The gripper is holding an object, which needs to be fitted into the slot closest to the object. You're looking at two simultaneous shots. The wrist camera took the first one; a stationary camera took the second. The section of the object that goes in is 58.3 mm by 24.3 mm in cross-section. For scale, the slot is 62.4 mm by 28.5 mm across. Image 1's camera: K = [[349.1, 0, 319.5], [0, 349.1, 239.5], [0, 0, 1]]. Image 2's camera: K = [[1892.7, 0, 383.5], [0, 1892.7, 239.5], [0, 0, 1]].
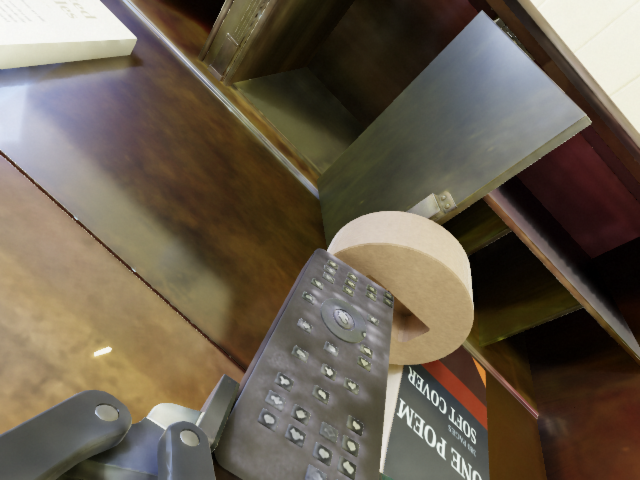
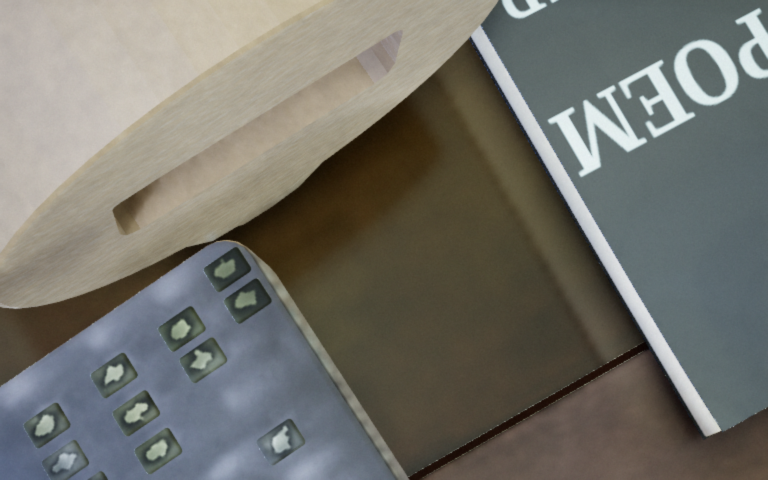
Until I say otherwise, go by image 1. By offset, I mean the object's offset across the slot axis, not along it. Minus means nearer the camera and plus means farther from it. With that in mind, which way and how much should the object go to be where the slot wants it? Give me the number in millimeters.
+31.9 mm

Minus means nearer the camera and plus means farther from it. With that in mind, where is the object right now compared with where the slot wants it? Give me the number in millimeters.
-31.9 mm

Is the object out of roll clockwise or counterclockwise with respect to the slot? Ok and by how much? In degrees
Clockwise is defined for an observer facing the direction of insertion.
Counterclockwise, 11.3 degrees

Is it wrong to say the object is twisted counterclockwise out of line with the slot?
No

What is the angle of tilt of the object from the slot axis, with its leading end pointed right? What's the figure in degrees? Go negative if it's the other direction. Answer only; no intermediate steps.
-2.7

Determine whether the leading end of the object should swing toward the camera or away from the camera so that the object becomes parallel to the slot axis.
Toward

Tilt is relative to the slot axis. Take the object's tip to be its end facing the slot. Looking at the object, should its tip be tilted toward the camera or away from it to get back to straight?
toward

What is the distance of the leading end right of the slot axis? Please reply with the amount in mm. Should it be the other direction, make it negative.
-30.2

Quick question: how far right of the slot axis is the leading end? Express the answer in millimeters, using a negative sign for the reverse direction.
-30.2
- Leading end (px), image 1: (347, 281)
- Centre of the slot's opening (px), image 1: (386, 310)
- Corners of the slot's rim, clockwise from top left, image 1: (342, 291), (369, 273), (431, 330), (401, 344)
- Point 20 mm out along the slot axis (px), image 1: (382, 331)
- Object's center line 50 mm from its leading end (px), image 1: (331, 334)
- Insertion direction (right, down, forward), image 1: [0.30, -0.53, 0.80]
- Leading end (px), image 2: (112, 331)
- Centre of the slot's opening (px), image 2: (259, 136)
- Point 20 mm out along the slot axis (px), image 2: (318, 224)
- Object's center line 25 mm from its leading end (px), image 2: (184, 449)
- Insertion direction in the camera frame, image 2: [-0.55, -0.82, 0.14]
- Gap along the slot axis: 18.1 mm
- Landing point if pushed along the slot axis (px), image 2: (57, 246)
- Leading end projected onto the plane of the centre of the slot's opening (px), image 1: (353, 265)

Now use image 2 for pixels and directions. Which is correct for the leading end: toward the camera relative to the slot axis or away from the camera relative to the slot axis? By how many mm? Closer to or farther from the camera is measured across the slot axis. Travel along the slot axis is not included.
Toward, 14.2 mm

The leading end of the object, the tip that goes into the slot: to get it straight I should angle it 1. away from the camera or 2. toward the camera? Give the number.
2

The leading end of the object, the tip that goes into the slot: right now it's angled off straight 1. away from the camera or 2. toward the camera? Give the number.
1

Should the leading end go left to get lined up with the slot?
No

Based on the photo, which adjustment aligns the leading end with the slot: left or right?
Right
